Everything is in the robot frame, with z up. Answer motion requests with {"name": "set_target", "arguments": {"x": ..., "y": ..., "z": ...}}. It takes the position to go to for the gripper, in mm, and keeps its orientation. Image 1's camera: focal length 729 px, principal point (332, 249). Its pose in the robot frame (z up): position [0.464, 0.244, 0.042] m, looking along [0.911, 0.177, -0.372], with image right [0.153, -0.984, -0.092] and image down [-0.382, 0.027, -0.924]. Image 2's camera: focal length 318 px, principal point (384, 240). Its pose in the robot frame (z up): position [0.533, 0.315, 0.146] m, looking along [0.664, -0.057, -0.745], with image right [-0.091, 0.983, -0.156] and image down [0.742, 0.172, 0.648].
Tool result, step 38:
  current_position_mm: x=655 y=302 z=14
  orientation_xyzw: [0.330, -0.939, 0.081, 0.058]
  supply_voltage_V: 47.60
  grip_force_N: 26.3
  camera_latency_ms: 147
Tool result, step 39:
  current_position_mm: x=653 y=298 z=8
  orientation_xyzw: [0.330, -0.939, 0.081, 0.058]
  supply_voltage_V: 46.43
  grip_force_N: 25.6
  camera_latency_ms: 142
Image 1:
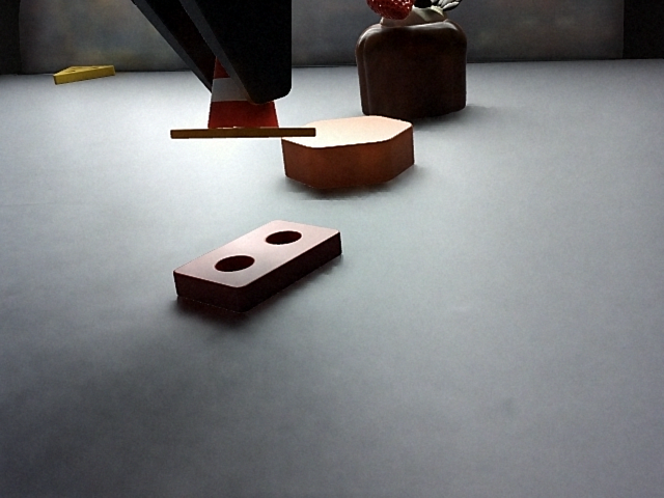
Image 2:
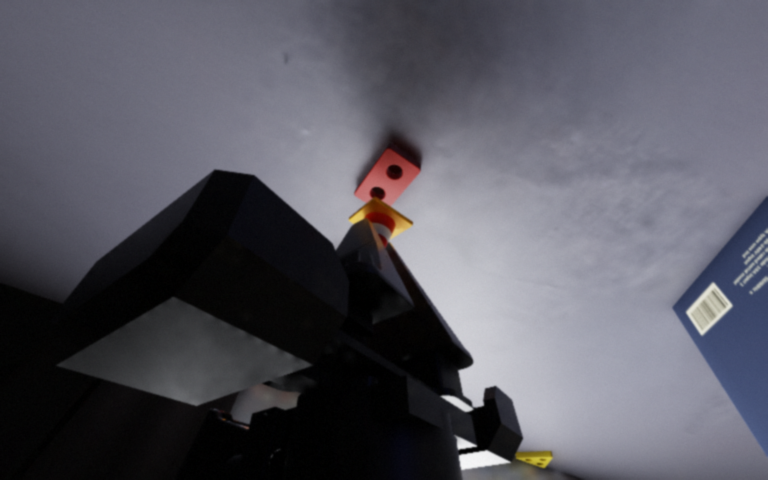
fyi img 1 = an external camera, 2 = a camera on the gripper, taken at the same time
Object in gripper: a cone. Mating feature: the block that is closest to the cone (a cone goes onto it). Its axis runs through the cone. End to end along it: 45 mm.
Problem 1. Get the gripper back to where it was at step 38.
{"name": "set_target", "arguments": {"x": 655, "y": 302, "z": 14}}
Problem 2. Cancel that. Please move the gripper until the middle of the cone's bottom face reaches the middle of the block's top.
{"name": "set_target", "arguments": {"x": 646, "y": 296, "z": -21}}
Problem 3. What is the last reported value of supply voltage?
46.43 V
